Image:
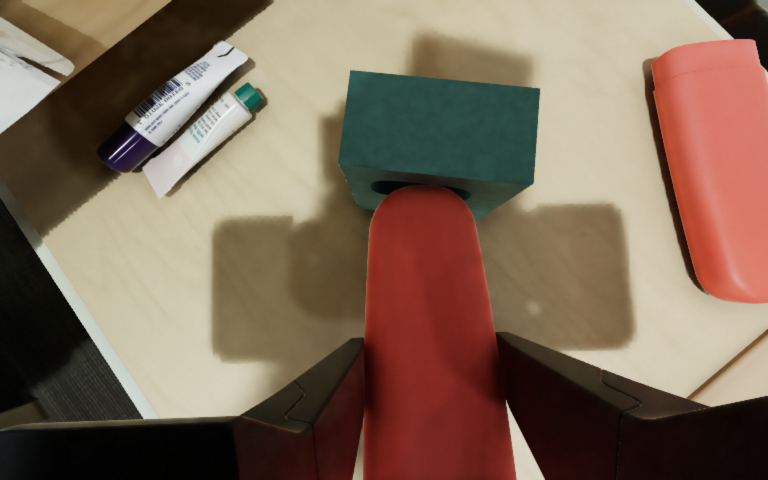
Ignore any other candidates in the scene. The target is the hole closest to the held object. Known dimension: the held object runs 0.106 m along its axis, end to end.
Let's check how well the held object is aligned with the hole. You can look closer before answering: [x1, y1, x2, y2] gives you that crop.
[230, 30, 680, 480]
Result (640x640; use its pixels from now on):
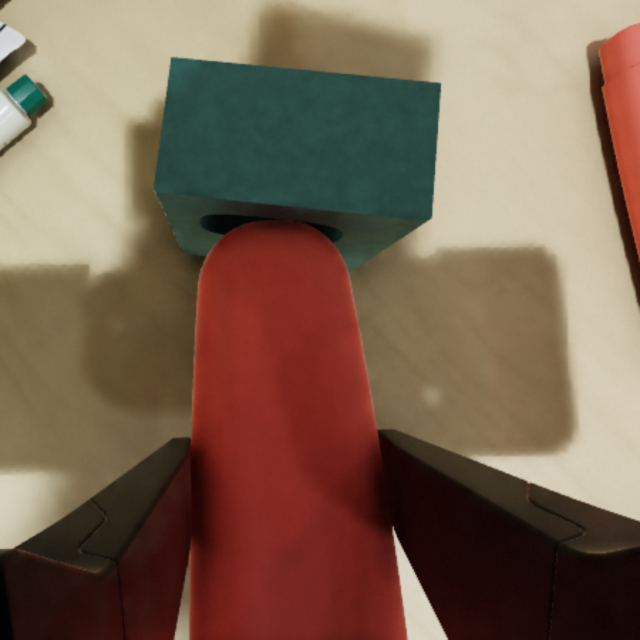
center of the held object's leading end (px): [268, 226]
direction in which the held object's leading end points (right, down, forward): [-0.04, -0.97, 0.23]
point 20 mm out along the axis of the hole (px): [261, 308]
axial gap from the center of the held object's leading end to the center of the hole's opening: 1.1 mm
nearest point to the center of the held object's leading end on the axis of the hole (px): [269, 234]
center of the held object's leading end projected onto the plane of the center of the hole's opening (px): [269, 222]

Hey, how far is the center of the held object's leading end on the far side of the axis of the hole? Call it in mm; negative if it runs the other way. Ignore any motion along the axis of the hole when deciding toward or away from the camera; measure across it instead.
-7.5

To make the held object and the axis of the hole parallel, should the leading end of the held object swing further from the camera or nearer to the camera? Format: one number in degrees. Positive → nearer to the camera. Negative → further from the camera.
7

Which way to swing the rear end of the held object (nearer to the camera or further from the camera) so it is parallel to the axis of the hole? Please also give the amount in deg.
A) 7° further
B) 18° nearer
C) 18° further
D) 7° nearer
A

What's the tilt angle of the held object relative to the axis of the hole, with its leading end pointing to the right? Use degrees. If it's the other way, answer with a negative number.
-9

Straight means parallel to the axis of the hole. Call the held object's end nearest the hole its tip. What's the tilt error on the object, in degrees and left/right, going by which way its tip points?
9° left
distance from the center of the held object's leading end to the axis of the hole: 7.5 mm
